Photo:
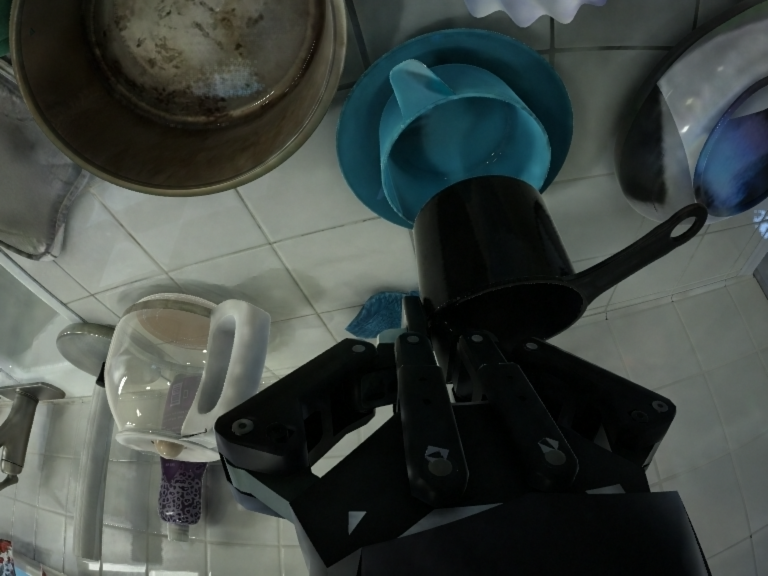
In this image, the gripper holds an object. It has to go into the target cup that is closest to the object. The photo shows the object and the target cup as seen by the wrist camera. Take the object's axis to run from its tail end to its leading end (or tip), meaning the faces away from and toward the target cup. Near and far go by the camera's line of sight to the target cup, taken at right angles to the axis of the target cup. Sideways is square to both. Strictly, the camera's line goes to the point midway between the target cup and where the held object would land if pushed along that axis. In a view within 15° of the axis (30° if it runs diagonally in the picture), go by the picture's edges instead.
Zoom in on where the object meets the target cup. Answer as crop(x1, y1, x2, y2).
crop(330, 10, 690, 370)
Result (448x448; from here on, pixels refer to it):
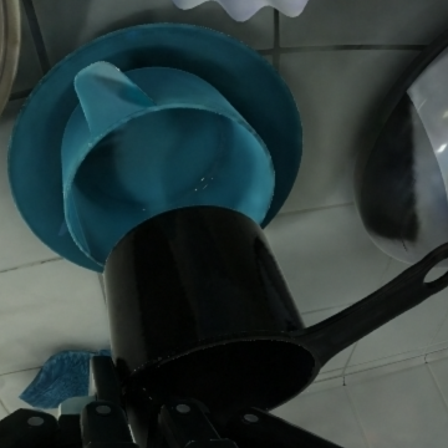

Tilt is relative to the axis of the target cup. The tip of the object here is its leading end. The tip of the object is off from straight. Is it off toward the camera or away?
toward

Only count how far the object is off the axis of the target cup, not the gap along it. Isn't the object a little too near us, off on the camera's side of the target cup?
No

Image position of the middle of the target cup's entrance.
[174, 202]

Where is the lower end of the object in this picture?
[185, 261]

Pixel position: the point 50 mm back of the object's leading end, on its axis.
[213, 367]

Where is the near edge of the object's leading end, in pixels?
[164, 208]

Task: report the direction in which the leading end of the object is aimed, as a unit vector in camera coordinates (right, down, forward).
[-0.08, -0.86, 0.51]

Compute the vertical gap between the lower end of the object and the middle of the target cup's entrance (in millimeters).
21.8 mm

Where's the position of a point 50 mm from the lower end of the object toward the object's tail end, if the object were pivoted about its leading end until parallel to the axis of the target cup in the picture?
[218, 360]

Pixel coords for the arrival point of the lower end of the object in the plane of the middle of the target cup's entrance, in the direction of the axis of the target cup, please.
[173, 227]
